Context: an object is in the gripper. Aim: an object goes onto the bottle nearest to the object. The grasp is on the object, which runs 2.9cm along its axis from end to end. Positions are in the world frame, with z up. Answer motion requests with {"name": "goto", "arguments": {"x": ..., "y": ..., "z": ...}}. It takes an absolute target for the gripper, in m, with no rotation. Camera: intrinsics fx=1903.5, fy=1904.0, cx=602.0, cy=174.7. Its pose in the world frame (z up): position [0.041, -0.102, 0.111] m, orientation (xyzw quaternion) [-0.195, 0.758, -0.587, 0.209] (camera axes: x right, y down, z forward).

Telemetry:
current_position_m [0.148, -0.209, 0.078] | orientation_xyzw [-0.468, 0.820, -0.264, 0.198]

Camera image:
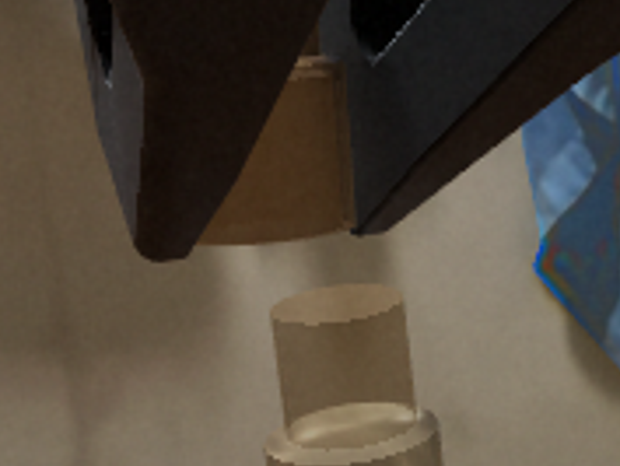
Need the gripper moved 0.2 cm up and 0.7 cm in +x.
{"name": "goto", "arguments": {"x": 0.155, "y": -0.209, "z": 0.080}}

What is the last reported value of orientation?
[-0.468, 0.820, -0.264, 0.198]
